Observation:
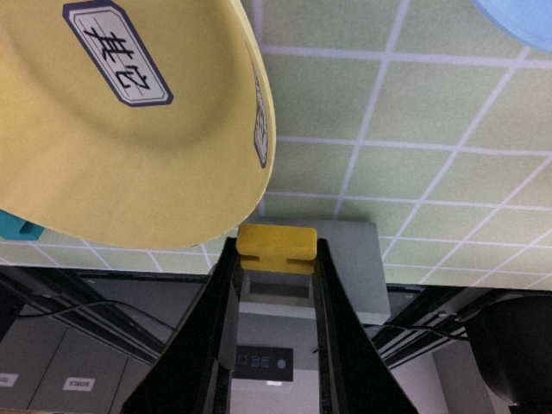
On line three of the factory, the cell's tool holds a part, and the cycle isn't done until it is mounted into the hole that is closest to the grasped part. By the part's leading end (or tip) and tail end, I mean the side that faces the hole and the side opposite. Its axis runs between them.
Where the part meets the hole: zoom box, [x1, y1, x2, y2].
[200, 190, 320, 310]
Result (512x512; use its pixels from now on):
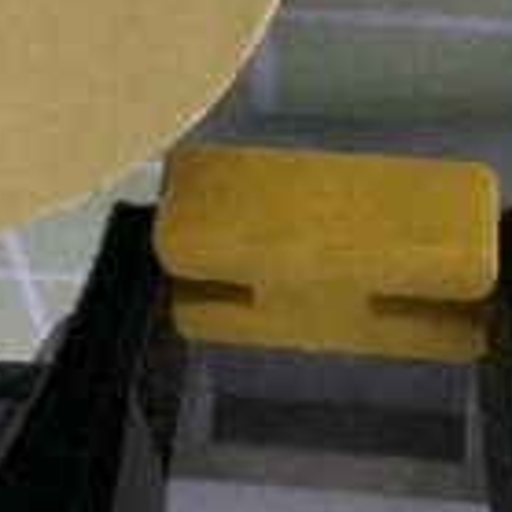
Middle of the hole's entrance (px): (333, 405)
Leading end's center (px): (332, 308)
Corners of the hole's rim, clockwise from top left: (205, 350), (473, 371), (471, 463), (189, 439)
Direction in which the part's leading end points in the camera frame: [0.03, 0.64, 0.76]
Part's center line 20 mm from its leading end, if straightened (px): (327, 212)

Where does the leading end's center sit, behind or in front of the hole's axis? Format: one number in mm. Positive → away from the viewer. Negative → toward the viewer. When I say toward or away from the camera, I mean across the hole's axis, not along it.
1.8

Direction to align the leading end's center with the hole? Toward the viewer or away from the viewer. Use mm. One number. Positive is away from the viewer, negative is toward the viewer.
-1.8

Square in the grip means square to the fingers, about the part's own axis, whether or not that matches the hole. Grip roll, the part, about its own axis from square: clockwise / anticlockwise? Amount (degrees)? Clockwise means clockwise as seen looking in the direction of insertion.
Clockwise, 4°

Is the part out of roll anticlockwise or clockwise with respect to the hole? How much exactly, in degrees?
Clockwise, 1°
